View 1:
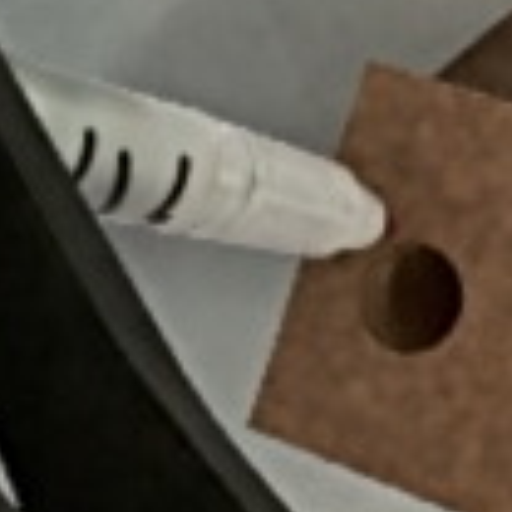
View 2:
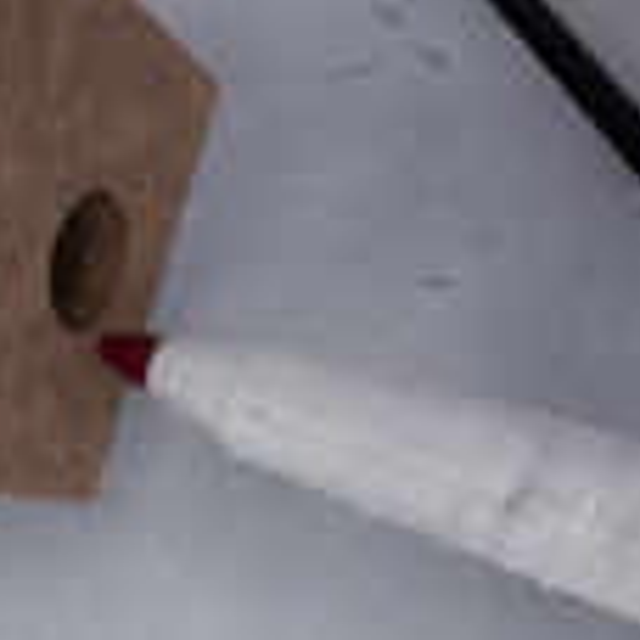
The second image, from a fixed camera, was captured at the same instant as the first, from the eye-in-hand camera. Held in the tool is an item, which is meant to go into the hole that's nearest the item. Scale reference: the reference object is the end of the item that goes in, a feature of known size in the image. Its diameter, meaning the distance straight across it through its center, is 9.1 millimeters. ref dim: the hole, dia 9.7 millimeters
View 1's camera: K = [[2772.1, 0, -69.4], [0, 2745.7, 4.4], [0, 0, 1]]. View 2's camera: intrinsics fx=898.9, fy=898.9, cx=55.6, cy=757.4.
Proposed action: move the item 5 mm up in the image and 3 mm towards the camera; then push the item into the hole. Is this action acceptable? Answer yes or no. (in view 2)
Yes. It's already straight, so go ahead.
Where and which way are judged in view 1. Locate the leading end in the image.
(390, 227)
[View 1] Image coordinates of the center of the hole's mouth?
(409, 297)
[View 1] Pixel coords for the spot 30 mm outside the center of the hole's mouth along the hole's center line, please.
(245, 266)
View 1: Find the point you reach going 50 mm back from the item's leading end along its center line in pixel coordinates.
(100, 150)
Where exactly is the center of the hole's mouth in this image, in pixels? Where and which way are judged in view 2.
(89, 263)
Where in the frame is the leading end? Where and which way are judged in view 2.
(100, 345)
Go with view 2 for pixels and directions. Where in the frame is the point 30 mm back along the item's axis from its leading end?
(455, 468)
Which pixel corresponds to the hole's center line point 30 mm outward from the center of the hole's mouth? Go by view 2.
(474, 371)
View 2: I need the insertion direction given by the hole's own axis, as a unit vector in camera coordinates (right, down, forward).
[-0.77, -0.46, 0.44]
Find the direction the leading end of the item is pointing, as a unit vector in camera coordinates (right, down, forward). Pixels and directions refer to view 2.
[-0.76, -0.47, 0.44]
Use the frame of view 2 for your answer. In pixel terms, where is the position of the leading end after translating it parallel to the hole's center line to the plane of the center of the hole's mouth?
(92, 343)
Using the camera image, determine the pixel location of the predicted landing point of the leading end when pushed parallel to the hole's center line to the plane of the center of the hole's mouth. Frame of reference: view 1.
(394, 228)
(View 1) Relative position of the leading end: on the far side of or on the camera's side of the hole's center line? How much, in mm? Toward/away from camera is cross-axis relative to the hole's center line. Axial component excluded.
Far side, 3 mm
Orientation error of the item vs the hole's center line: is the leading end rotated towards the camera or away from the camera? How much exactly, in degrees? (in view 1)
Away, 0.8 degrees
